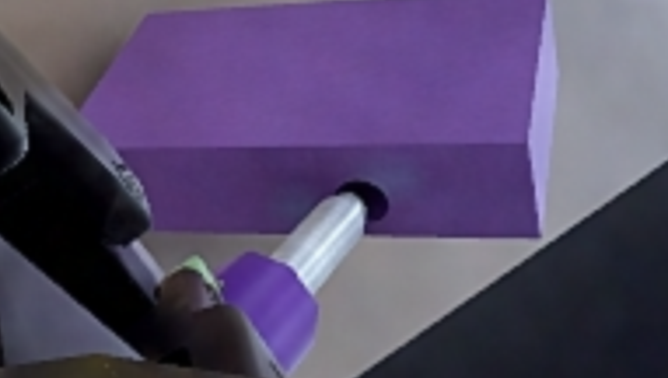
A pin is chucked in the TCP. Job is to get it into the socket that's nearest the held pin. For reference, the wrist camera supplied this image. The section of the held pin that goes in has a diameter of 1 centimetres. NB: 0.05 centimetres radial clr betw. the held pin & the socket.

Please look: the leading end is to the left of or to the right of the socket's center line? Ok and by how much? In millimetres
Left, 1.6 mm

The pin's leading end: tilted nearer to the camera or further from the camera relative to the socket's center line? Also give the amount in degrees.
Further, 8°

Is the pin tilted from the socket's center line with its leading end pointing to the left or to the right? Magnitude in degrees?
Right, 14°

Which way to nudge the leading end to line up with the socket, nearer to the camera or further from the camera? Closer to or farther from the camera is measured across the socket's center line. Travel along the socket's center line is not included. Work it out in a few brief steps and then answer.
Leading end at [351, 206], socket at [361, 201]
Gap along the axis ≈ 6.0 mm
Pushed straight in, it lands at [357, 187]
Its miss has a component of 12.1 px nearer to the camera
Scale that way ≈ 3.69 px/mm
Offset = 12.1 / 3.69 = 3.3 mm
Answer: Further
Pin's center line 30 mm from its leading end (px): [283, 284]
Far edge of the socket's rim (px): [355, 220]
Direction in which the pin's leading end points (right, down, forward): [0.51, -0.34, 0.79]
